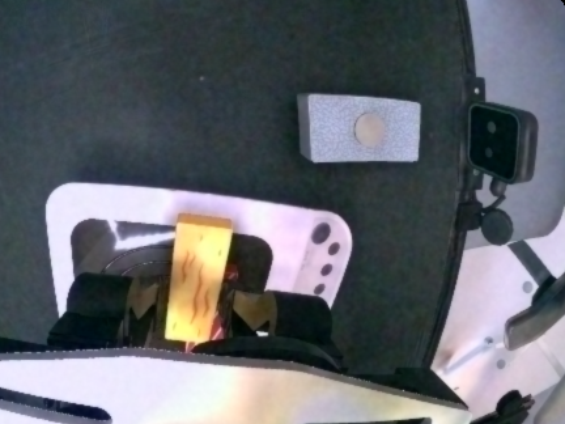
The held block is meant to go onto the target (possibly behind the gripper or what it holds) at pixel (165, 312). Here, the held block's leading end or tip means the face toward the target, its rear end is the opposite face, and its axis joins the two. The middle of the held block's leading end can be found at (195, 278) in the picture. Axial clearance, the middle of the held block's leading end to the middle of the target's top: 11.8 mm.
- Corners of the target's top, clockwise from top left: (41, 181), (315, 210), (250, 397), (69, 375)
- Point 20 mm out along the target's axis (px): (162, 334)
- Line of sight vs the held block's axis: 38 deg
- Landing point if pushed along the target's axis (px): (195, 267)
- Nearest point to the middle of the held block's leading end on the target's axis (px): (164, 324)
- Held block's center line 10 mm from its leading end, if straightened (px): (194, 289)
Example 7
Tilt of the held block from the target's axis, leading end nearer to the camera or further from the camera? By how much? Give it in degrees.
Nearer, 5 deg
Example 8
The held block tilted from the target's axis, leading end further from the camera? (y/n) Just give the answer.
No
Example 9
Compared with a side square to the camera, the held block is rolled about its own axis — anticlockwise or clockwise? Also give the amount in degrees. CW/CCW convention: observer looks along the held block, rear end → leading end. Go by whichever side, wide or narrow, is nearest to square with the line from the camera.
Clockwise, 4 deg
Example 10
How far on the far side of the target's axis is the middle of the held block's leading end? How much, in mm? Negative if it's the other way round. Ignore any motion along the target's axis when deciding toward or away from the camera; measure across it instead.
-34.1
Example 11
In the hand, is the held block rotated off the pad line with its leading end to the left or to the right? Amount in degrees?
0 deg
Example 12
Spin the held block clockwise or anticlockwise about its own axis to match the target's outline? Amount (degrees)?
0 deg
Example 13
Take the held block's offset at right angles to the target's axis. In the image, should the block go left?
Yes
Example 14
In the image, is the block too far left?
No
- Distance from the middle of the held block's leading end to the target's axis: 37.0 mm
